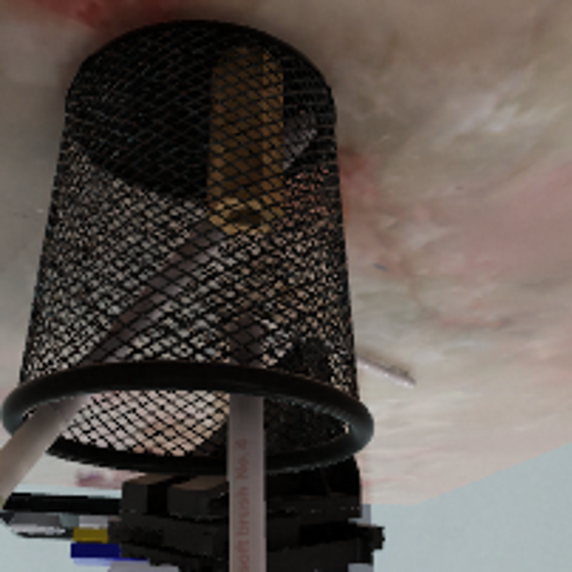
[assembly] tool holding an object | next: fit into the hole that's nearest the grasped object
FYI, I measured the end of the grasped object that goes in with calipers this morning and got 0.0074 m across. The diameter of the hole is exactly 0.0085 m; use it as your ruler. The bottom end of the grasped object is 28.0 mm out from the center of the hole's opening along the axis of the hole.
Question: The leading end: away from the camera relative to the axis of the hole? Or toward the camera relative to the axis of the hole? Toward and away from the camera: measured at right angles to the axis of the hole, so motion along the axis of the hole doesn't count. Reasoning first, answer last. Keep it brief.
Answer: Leading end at x=245, y=316, hole at x=245, y=216
Gap along the axis ≈ 28.0 mm
Pushed straight in, it lands at x=246, y=205
Its miss has a component of 11.0 px toward the camera
Scale that way ≈ 2.23 px/mm
Offset = 11.0 / 2.23 = 4.9 mm
Answer: Toward

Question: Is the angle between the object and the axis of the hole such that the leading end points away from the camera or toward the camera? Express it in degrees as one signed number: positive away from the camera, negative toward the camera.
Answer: -6

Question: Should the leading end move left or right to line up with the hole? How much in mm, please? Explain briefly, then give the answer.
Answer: Leading end at x=245, y=316, hole at x=245, y=216
Gap along the axis ≈ 28.0 mm
Pushed straight in, it lands at x=246, y=205
Its miss has a component of 1.8 px right
Scale that way ≈ 4.25 px/mm
Offset = 1.8 / 4.25 = 0.4 mm
Answer: Left, 0.4 mm
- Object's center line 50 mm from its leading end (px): x=247, y=554
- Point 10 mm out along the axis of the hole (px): x=244, y=253
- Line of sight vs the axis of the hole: 59°
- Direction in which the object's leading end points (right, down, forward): [0.01, -0.96, 0.28]
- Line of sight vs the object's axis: 72°
